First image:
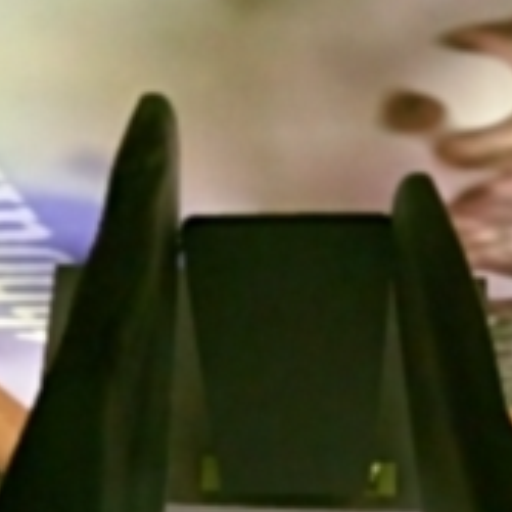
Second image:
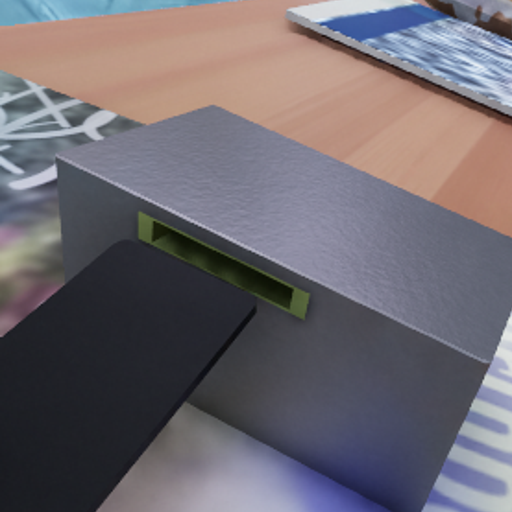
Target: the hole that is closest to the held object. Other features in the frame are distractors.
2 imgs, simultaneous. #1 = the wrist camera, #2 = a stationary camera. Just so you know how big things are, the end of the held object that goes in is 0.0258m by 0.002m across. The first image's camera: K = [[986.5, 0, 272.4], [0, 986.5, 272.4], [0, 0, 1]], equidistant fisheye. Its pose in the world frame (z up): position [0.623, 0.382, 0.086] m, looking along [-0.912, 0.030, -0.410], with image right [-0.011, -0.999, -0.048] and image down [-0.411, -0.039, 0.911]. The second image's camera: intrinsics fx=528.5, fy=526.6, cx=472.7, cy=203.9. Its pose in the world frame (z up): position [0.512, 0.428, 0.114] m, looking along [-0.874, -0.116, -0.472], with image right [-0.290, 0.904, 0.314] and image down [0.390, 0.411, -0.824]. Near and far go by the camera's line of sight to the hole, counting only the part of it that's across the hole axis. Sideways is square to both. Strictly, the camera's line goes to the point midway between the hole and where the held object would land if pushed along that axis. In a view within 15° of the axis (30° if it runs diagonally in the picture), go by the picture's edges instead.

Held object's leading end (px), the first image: (296, 489)
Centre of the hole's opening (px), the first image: (299, 476)
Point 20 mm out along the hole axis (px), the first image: (300, 450)
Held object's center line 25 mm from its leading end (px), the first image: (293, 411)
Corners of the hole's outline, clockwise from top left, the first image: (220, 460), (378, 465), (378, 492), (218, 487)
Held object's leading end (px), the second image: (192, 269)
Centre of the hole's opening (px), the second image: (220, 264)
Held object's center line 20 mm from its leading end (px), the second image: (86, 375)
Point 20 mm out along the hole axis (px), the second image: (121, 333)
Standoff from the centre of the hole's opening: 7 mm
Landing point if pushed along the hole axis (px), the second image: (224, 248)
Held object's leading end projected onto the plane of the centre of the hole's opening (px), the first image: (296, 497)
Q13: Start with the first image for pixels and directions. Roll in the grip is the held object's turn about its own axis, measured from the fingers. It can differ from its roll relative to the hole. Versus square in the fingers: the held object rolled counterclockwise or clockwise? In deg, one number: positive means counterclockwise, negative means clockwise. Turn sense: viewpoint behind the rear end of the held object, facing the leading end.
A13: 0
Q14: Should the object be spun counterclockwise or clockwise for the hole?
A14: Clockwise
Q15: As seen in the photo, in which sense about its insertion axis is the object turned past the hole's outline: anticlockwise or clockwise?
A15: anticlockwise
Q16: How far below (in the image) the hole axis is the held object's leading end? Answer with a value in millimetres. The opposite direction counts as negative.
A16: +4
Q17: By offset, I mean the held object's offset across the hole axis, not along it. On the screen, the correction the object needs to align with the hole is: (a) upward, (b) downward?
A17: (a) upward
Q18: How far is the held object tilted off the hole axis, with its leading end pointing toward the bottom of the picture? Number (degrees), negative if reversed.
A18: +17
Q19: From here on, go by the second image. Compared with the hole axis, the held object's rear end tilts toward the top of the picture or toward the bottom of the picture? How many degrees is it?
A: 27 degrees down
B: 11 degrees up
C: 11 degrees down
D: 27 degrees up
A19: C
